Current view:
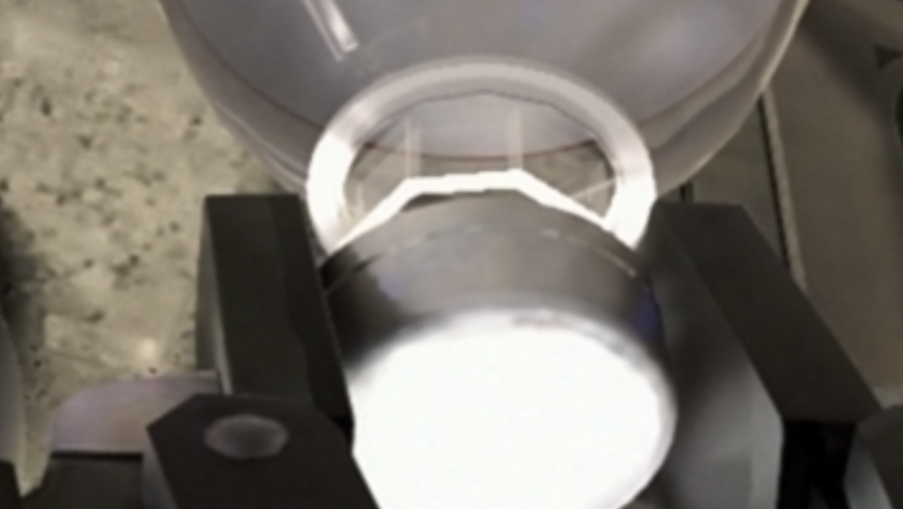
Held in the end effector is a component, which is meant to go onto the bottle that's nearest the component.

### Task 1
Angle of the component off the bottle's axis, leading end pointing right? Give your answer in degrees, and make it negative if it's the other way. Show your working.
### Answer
Leading end at (468, 332)
10 mm back along its center line: (488, 429)
If it were straight, that would be at (468, 430)
The difference has a component of 19.2 px right
At about 13.94 px/mm, that's 19.2 / 13.94 = 1.4 mm
Its rear end leans asin(1.4 / 10) = 8° that way, so its leading end points left
So: -8

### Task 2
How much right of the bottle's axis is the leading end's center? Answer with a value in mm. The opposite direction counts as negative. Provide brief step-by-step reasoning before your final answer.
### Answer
Leading end at (468, 332), bottle at (479, 275)
Gap along the axis ≈ 10.5 mm
Pushed straight on, it lands at (467, 238)
Its miss has a component of 11.1 px left
Scale that way ≈ 12.59 px/mm
Offset = 11.1 / 12.59 = 0.9 mm
So: -0.9

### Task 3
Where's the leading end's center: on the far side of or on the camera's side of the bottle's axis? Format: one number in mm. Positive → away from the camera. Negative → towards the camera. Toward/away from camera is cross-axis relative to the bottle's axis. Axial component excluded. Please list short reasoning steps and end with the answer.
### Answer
Leading end at (468, 332), bottle at (479, 275)
Gap along the axis ≈ 10.5 mm
Pushed straight on, it lands at (467, 238)
Its miss has a component of 37.1 px towards the camera
Scale that way ≈ 9.06 px/mm
Offset = 37.1 / 9.06 = 4.1 mm
So: -4.1
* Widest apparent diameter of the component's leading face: 375 px
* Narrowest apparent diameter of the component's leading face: 256 px
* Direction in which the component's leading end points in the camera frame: [-0.01, -0.63, 0.78]
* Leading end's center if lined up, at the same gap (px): (480, 369)
